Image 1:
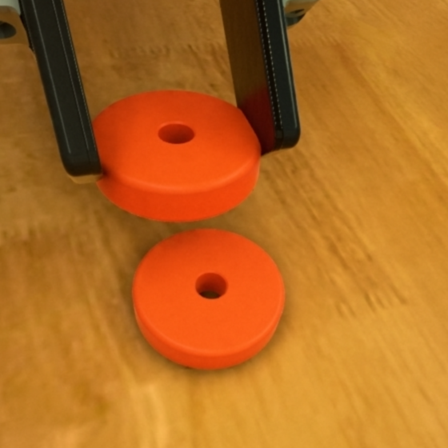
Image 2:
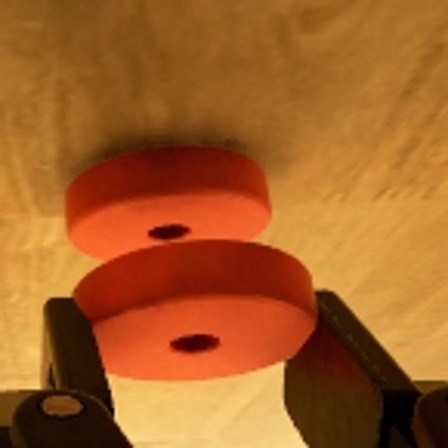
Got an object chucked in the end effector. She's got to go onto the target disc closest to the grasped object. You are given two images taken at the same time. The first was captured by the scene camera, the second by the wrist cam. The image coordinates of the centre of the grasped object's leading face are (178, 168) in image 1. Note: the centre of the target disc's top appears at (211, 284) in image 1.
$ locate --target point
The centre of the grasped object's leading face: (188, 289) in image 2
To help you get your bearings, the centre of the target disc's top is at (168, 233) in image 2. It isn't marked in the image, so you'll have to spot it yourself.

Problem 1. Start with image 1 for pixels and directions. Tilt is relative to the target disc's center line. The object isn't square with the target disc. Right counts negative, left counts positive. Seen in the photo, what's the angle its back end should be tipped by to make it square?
-3°
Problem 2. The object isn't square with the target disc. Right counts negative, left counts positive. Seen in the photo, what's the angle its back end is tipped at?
3°
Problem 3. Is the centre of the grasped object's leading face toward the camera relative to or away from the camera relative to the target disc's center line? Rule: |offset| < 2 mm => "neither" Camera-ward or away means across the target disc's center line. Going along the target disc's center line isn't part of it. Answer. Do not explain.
Away
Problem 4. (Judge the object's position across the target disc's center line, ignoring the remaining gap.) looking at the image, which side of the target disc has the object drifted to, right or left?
left
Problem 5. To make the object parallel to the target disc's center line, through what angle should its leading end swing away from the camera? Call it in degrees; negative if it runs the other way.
5
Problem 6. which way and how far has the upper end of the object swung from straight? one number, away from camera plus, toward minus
+5°
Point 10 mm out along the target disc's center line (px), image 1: (213, 260)
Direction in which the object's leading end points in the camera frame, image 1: [-0.10, 0.61, 0.78]
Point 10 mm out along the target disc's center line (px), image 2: (174, 284)
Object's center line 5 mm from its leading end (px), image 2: (191, 317)
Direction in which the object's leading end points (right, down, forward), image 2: [-0.01, -0.89, 0.46]
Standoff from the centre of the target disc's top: 18.1 mm
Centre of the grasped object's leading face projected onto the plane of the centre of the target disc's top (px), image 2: (175, 186)
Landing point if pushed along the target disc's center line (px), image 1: (178, 220)
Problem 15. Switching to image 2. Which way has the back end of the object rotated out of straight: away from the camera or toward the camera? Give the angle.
Toward the camera, 6°
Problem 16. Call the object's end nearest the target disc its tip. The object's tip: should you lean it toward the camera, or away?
toward
